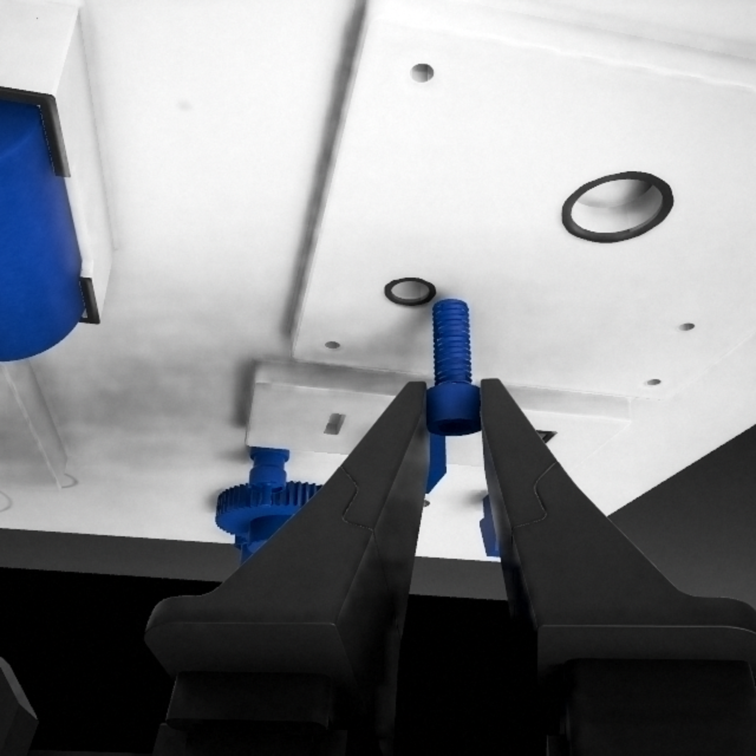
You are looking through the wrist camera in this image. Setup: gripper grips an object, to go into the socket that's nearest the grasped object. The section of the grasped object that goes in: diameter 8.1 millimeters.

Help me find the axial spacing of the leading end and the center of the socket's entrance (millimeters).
4.8

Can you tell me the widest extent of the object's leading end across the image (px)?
37

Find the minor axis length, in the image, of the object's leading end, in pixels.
16

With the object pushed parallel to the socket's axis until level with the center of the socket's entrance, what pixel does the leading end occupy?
(449, 288)

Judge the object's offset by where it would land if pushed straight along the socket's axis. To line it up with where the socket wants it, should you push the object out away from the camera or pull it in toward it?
Push out

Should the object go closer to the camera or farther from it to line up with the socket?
Farther

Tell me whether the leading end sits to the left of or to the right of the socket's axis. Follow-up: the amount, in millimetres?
9.0 mm right

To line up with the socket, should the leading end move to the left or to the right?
left

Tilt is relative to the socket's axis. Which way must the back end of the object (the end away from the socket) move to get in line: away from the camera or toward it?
Toward it

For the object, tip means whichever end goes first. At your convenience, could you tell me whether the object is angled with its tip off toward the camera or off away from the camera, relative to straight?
Toward

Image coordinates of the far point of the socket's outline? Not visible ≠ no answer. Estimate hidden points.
(410, 302)

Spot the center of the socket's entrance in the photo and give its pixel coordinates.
(410, 291)

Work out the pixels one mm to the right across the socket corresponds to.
4.4

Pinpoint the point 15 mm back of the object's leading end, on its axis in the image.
(452, 369)
